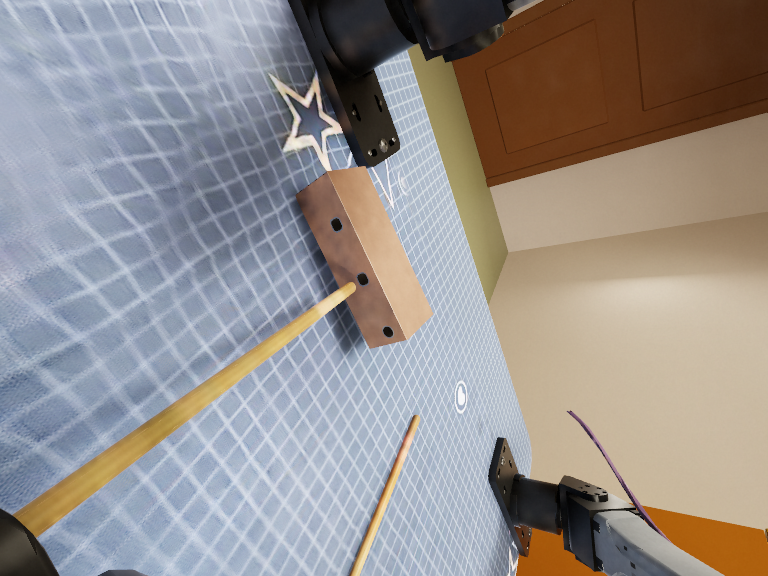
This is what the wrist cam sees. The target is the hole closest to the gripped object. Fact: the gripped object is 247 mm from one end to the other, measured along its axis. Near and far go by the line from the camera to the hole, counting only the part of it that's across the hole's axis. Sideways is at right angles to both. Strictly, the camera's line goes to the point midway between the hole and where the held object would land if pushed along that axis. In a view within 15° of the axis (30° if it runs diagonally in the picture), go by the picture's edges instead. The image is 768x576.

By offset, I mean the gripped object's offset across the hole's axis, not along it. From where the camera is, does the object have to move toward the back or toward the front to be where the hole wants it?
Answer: front

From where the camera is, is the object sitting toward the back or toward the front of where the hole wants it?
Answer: back

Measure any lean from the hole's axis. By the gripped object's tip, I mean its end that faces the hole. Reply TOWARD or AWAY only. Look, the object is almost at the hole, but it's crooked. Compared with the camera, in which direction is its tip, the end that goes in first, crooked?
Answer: AWAY

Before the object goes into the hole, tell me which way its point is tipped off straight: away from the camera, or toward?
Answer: Away

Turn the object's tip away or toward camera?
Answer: toward
